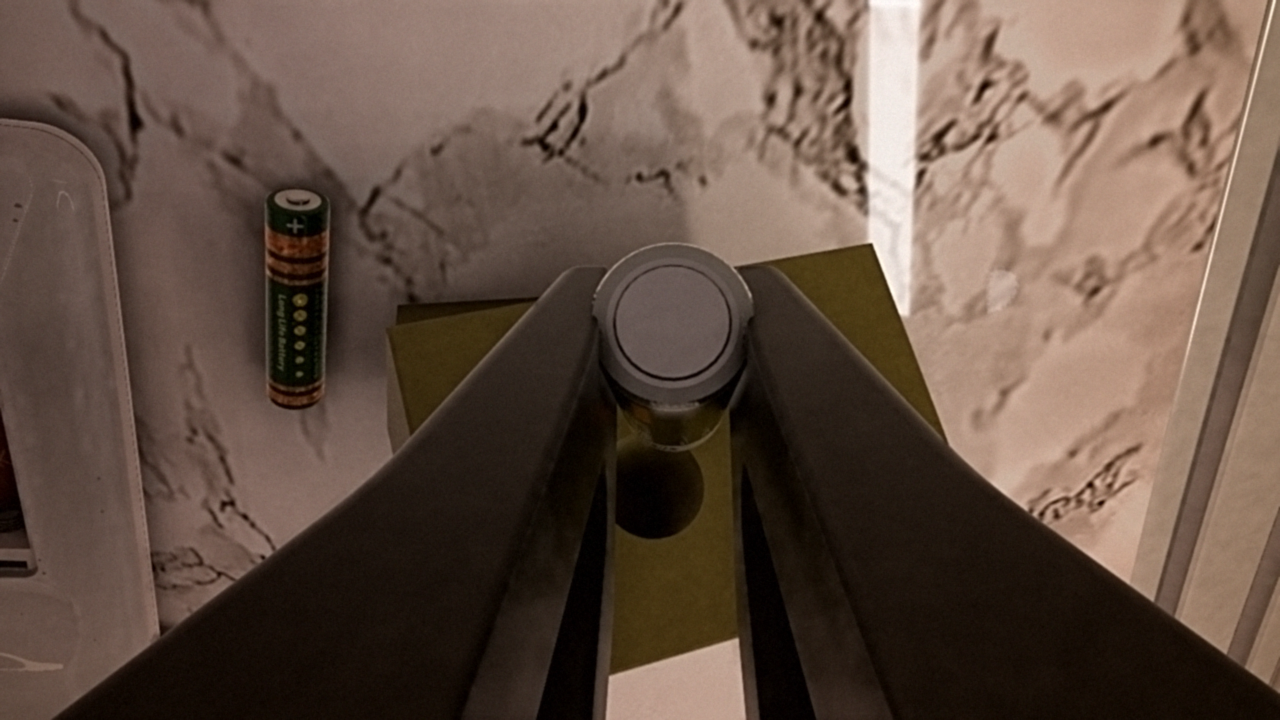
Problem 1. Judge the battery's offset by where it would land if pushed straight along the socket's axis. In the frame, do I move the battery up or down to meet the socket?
down

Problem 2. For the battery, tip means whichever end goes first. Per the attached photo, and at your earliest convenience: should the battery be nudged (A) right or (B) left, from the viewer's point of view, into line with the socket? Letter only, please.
A

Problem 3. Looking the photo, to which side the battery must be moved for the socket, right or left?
Right

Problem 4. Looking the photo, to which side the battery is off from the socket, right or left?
Left

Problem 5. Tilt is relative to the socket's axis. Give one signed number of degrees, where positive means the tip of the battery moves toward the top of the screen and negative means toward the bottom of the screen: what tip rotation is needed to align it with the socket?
-12

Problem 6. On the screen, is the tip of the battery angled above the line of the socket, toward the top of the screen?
Yes

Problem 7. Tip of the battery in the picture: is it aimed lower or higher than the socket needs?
higher

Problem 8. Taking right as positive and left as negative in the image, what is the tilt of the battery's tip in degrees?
15°

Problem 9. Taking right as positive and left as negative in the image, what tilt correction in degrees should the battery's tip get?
-15°

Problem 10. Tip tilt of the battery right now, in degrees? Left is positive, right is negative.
-15°
